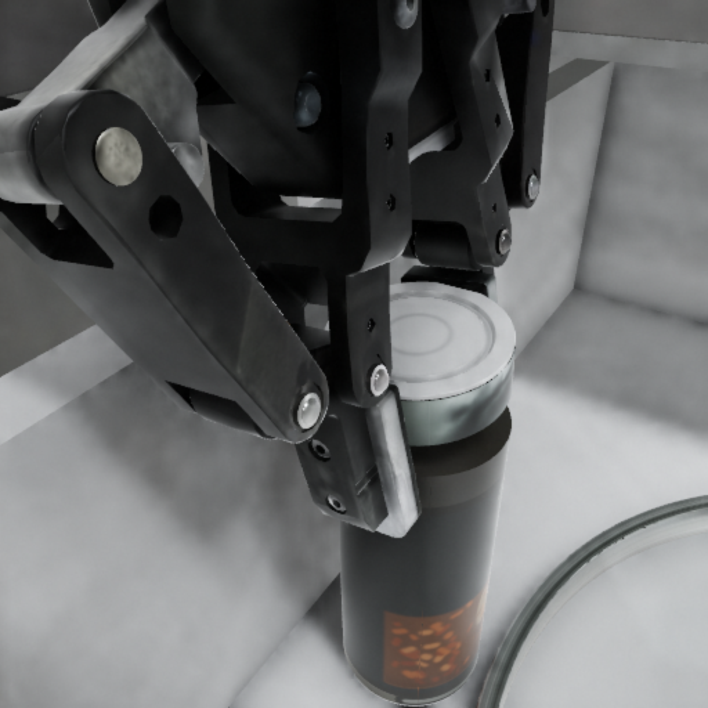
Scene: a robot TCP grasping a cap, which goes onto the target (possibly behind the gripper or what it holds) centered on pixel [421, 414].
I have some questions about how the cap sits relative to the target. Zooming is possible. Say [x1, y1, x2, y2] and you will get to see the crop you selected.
[250, 260, 570, 580]
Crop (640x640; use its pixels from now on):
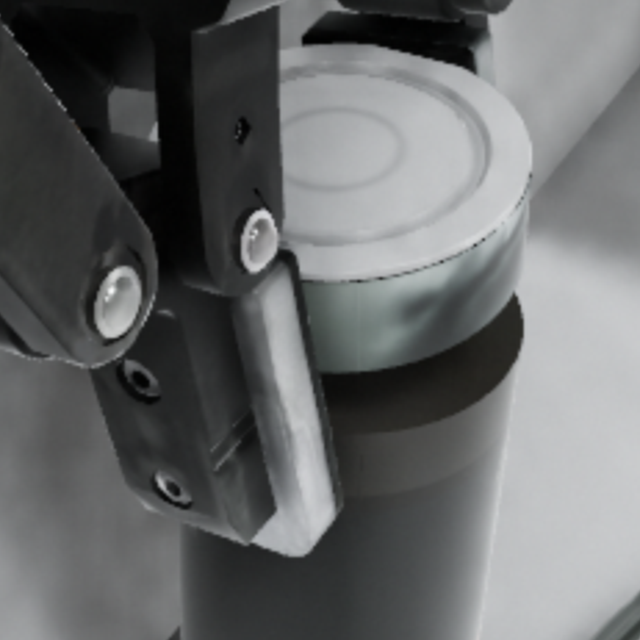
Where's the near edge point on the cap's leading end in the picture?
[331, 372]
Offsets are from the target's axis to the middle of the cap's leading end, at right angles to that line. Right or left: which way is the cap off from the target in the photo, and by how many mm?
Left, 1.0 mm
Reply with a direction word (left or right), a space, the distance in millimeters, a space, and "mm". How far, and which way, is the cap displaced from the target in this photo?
left 1.0 mm
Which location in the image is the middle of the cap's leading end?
[337, 240]
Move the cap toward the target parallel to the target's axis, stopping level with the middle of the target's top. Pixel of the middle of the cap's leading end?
[334, 306]
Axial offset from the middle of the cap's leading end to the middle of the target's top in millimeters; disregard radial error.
9.3 mm
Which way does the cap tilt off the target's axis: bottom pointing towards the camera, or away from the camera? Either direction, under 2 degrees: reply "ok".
Away
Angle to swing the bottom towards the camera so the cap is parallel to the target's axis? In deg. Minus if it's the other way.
4
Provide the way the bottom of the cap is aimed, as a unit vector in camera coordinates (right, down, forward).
[0.08, 0.79, 0.61]
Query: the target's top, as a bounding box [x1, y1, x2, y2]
[167, 206, 522, 433]
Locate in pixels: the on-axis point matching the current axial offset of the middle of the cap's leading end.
[346, 242]
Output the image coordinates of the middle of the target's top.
[343, 308]
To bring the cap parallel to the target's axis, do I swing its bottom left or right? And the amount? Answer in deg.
Left, 3 degrees
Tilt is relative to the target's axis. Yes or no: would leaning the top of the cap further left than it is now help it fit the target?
no
